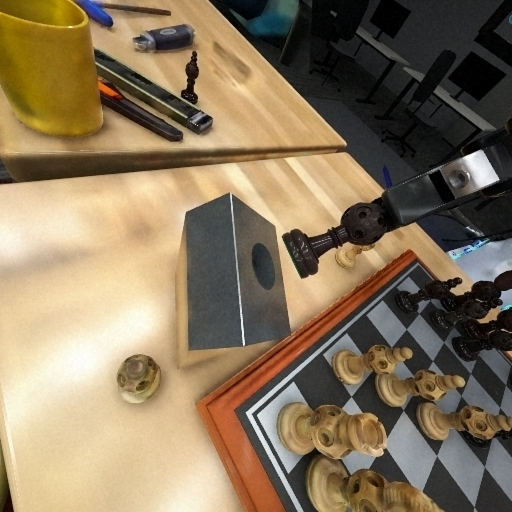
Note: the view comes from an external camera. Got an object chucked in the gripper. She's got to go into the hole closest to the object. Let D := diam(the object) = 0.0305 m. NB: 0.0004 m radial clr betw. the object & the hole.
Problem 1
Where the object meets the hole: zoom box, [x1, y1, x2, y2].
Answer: [210, 130, 420, 340]
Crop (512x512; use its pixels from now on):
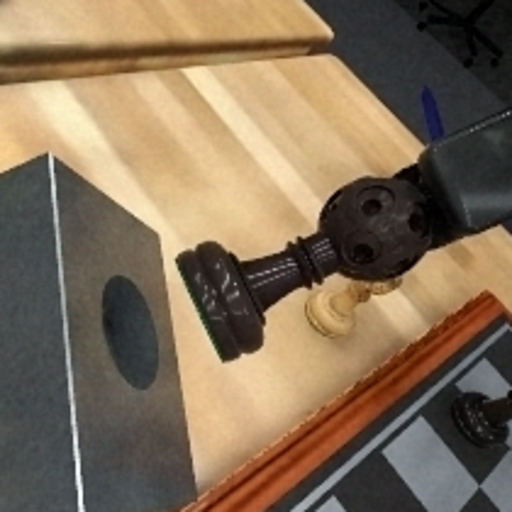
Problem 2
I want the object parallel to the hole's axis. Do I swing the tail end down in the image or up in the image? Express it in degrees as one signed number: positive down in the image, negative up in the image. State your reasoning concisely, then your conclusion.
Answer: Leading end at (198, 310)
50 mm back along its center line: (391, 222)
If it were straight, that would be at (416, 254)
The difference has a component of 39.7 px up in the image
At about 4.43 px/mm, that's 39.7 / 4.43 = 9.0 mm
Its tail end leans asin(9.0 / 50) = 10° that way, so its leading end points down in the image
Final answer: 10
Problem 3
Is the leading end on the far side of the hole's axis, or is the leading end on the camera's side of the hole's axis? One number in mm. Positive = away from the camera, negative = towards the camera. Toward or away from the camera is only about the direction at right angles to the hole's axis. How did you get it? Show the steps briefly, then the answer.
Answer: Leading end at (198, 310), hole at (132, 331)
Gap along the axis ≈ 18.6 mm
Pushed straight in, it lands at (133, 326)
Its miss has a component of 2.6 px away from the camera
Scale that way ≈ 1.6 px/mm
Offset = 2.6 / 1.6 = 1.6 mm
Final answer: 1.6
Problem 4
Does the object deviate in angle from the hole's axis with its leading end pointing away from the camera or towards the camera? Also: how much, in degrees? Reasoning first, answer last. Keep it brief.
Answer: If it were straight, the object would be seen about 72° from end-on
It's seen about 88° from end-on
Its tail end leans 88 - 72 = 16° away from the camera, so its leading end points towards the camera
Final answer: towards, 16 degrees
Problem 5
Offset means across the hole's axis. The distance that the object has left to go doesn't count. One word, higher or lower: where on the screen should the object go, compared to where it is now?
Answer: lower
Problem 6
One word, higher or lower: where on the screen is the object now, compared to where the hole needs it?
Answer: higher
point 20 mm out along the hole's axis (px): (202, 313)
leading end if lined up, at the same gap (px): (197, 315)
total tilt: 19 degrees
